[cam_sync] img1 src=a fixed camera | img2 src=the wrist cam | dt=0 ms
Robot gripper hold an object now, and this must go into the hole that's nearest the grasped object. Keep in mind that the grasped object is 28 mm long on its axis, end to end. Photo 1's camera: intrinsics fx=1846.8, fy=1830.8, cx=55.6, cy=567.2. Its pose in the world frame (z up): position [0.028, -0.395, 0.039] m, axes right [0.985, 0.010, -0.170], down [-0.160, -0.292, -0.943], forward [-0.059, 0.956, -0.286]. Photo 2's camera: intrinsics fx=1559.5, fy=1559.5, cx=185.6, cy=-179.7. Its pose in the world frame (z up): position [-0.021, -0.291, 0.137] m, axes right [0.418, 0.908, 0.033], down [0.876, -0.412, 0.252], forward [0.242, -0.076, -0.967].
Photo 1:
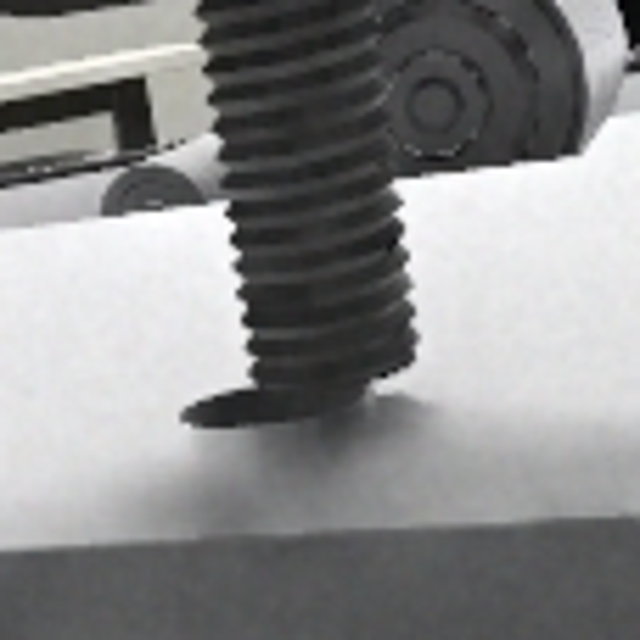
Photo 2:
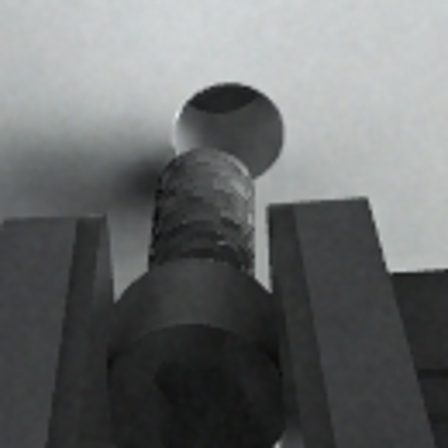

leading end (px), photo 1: (334, 367)
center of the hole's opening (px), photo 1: (271, 400)
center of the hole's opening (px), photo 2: (228, 135)
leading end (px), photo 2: (205, 190)
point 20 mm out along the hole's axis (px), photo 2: (245, 264)
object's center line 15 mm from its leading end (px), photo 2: (199, 294)
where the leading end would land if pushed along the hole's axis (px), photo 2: (204, 179)
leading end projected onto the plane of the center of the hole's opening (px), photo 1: (339, 406)

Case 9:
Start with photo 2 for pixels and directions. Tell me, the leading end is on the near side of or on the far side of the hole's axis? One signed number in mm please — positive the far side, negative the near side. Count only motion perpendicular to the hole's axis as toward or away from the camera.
3.7

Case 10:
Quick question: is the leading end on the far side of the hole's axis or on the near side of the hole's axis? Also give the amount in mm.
3.7 mm to the far side

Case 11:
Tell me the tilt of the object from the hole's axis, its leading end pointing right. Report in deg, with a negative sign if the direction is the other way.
4

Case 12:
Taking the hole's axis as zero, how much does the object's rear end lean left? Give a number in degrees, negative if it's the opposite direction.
4

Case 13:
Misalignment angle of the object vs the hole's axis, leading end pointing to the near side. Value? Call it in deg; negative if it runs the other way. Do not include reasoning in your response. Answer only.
1

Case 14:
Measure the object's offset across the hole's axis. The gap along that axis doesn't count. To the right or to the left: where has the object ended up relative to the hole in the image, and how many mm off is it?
To the left, 2.4 mm

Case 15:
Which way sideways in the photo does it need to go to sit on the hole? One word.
right

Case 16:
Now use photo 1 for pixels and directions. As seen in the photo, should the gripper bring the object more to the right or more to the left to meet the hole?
It should bring it more to the left.

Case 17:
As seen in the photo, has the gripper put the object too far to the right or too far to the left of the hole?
It has put it too far to the right.
